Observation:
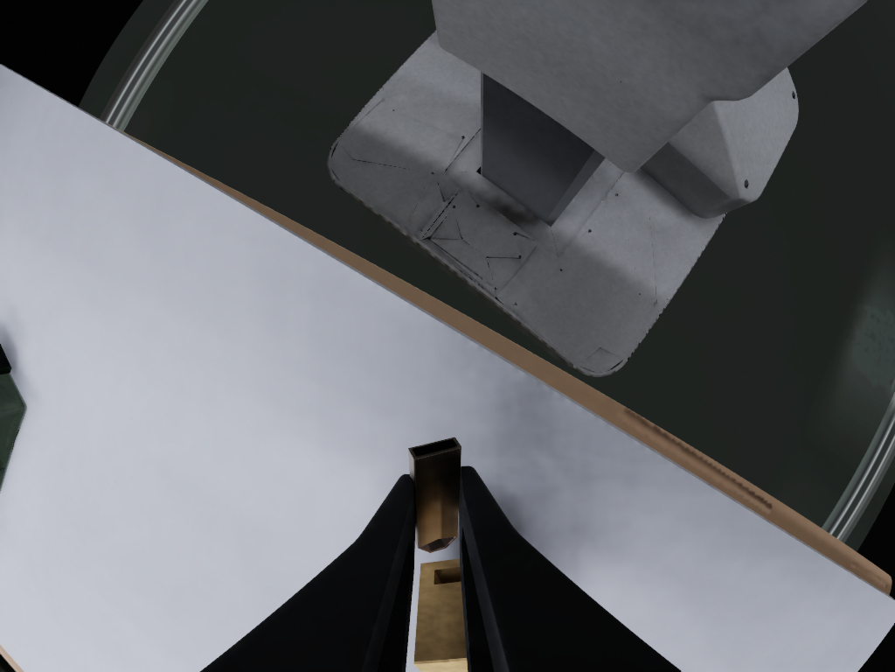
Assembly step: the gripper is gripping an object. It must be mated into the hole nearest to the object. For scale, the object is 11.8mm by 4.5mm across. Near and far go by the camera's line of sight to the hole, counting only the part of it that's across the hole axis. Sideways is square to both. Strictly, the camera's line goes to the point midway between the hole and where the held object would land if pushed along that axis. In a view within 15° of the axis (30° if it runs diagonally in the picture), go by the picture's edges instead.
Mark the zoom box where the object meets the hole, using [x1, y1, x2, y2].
[340, 460, 540, 660]
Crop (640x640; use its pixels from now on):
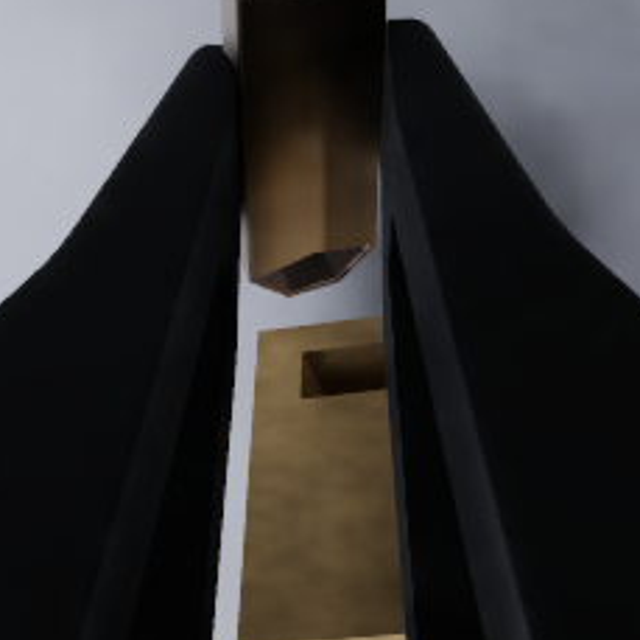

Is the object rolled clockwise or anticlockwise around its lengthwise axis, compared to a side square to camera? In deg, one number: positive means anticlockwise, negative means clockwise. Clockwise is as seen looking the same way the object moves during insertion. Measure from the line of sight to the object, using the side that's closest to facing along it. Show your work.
Across its leading end, its midline runs from (265, 284) to (343, 261)
Square to the camera, that would run from (263, 272) to (347, 272)
So it's rolled about 21° anticlockwise
So: 21

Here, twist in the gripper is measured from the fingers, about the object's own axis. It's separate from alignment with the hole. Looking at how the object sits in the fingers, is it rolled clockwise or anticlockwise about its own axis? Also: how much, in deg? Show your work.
Across its leading end, its midline runs from (265, 284) to (343, 261)
Square in the fingers, that would run from (263, 272) to (347, 273)
So it's rolled about 22° anticlockwise
So: anticlockwise, 22 deg

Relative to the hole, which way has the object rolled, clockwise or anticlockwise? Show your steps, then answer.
Across its leading end, its midline runs from (265, 284) to (343, 261)
Matched to the hole, that would run from (263, 271) to (347, 273)
So it's rolled about 23° anticlockwise
So: anticlockwise

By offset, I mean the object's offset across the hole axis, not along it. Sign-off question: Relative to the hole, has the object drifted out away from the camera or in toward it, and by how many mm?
In toward the camera, 3.4 mm

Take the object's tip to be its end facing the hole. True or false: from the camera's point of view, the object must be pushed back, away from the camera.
True

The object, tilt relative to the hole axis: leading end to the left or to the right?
left

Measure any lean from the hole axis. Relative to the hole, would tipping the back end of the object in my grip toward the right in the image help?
No
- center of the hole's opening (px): (364, 367)
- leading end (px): (305, 272)
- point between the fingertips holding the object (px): (311, 87)
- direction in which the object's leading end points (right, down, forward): [-0.01, 0.90, 0.44]

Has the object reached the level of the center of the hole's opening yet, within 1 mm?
no
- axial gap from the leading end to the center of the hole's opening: 22.1 mm
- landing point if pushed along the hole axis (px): (366, 396)
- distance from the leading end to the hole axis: 3.5 mm
